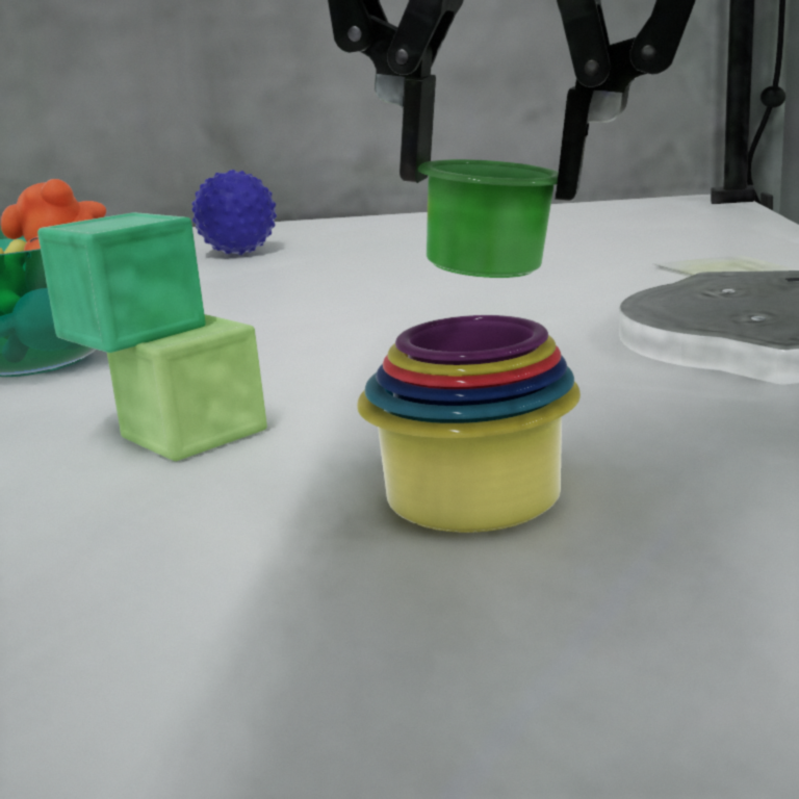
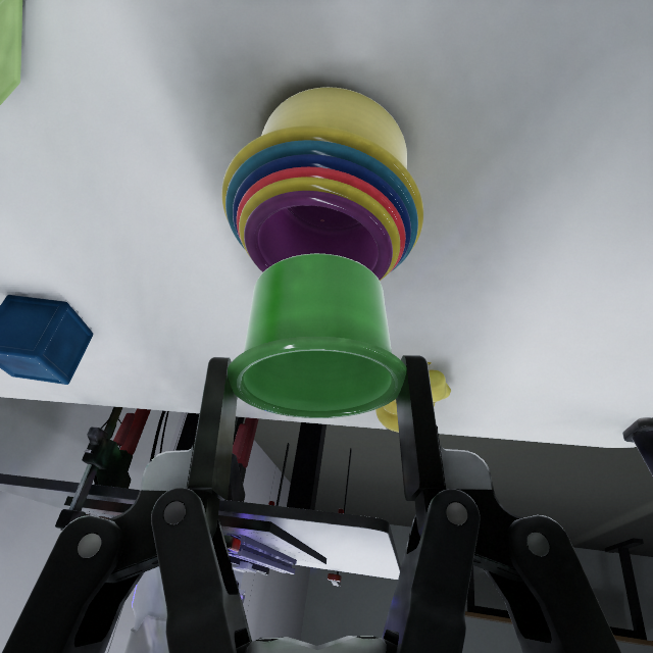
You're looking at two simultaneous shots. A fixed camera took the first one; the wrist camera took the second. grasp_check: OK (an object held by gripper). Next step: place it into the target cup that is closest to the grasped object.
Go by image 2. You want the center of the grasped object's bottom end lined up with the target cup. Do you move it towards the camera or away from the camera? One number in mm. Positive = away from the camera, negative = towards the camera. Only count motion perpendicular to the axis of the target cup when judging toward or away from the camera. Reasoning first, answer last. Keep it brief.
Image 2: leading end at (318, 291), target cup at (316, 254)
Image 1: leading end at (483, 265), target cup at (471, 332)
Let g be the gap along the axis, d the offset away from image 2's camera, and s the offset to the right in image 2
s ≈ 3.2 mm
In image 2 it looks 12.5 mm out along the axis: 0.76 g + 0.65 d - 0.01 s = 12.5
In image 1 it looks 25.6 mm out along the axis: 0.97 g - 0.25 d - 0.09 s = 25.6
Solving: g = 24.3 mm, d = -9.2 mm
Answer: +9.2
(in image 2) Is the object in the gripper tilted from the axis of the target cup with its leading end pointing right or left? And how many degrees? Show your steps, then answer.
Leading end at (318, 291)
30 mm back along its center line: (317, 368)
If it were straight, that would be at (304, 367)
The difference has a component of 13.4 px right
At about 3.18 px/mm, that's 13.4 / 3.18 = 4.2 mm
Its rear end leans asin(4.2 / 30) = 8° that way, so its leading end points left
Answer: 8° left
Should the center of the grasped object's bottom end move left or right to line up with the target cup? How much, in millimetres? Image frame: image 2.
3.2 mm left
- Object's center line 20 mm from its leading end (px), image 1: (487, 213)
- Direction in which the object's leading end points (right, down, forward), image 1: [-0.06, 0.93, 0.36]
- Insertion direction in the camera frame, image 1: [0.08, 0.94, 0.32]
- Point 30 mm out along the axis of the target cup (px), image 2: (304, 316)
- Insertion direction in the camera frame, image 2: [0.14, -0.84, 0.53]
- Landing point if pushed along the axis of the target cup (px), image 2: (328, 240)
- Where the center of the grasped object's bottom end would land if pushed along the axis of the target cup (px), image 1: (486, 326)
